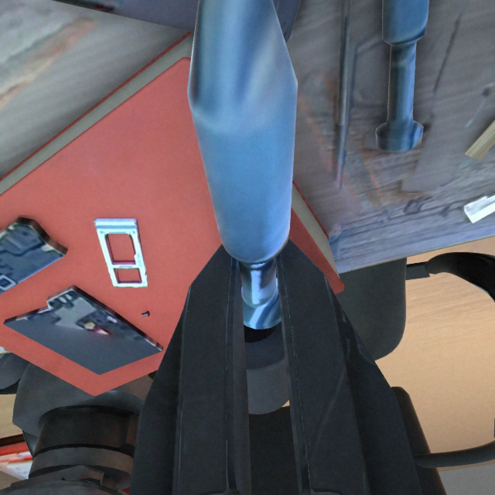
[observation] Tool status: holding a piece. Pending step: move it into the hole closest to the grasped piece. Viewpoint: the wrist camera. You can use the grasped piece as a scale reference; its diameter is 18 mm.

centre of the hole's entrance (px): (249, 312)
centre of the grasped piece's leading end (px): (260, 301)
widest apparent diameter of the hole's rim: 63 px
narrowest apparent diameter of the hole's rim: 57 px
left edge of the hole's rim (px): (218, 316)
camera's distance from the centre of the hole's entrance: 11.6 cm
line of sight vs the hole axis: 25 deg
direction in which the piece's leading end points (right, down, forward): [0.05, 0.49, 0.87]
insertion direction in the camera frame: [0.07, 0.57, 0.82]
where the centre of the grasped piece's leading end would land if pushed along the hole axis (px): (260, 304)
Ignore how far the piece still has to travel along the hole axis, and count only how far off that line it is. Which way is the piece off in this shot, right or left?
It's off to the right.
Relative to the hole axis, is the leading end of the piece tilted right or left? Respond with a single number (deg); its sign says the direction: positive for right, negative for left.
0
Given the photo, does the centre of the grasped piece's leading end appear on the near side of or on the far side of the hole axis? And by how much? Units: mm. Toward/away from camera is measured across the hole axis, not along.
far side, 2 mm
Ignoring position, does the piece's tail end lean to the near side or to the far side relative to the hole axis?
near side
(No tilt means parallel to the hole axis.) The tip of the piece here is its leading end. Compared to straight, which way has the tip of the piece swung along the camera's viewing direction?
Away from the camera
